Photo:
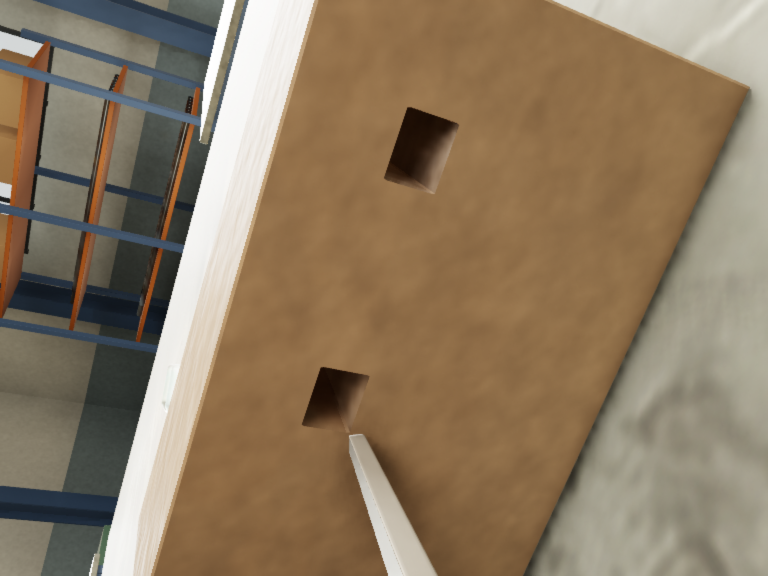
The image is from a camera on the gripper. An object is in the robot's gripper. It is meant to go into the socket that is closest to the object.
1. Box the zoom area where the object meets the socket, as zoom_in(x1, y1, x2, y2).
zoom_in(260, 310, 500, 550)
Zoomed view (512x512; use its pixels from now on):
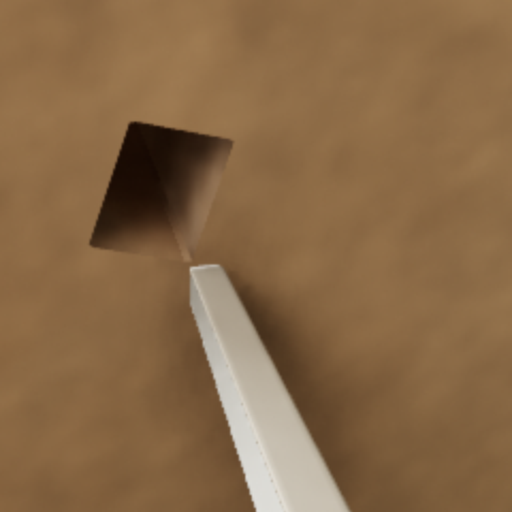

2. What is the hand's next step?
Twist the object 17° clockwise, as seen from its tail end. Move the object 7.7 mm towards the camera. Then slide it straight in.
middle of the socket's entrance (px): (161, 193)
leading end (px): (204, 277)
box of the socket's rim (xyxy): [88, 120, 234, 262]
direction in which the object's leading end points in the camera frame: [-0.26, -0.34, 0.90]
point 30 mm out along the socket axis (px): (271, 478)
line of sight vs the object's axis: 35°

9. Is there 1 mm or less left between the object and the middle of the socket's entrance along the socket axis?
yes
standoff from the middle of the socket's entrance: 0.6 mm
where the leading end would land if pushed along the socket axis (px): (202, 273)
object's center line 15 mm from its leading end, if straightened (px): (255, 407)
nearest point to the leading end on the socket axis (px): (163, 197)
